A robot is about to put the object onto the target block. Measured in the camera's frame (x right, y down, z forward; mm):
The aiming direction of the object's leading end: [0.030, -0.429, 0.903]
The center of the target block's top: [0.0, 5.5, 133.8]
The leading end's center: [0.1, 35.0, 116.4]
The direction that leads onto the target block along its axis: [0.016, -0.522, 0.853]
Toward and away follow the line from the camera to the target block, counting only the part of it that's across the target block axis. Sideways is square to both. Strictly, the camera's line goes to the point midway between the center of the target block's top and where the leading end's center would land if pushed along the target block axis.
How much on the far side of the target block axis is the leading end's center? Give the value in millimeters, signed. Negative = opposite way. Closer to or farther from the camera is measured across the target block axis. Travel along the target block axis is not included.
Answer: 16.1
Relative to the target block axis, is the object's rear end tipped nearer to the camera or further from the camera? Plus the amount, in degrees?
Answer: 6° nearer
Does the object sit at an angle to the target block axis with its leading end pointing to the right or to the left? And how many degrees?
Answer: 1° right
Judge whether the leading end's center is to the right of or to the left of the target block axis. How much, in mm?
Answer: 0.9 mm right
